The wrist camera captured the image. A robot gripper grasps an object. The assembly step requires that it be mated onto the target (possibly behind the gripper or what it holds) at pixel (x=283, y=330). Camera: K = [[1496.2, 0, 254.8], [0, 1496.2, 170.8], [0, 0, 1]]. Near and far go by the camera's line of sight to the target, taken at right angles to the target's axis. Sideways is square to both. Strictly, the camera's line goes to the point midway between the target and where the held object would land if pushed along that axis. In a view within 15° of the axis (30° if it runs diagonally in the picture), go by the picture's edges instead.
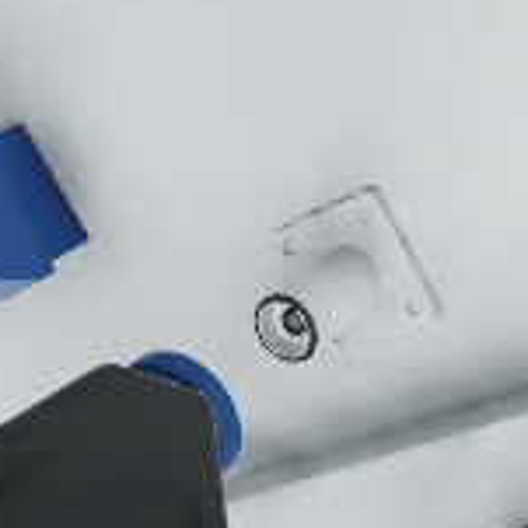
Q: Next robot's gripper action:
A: It's lined up and straight, so guide it straight on.
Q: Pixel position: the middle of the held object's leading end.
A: (183,413)
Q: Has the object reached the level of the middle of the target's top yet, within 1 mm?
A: No
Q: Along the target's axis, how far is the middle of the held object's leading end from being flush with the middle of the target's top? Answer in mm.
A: 20.2 mm
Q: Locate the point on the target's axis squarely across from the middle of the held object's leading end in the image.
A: (180,411)
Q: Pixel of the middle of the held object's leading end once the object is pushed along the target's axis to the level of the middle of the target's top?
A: (286,332)
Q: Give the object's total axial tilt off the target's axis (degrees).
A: 1
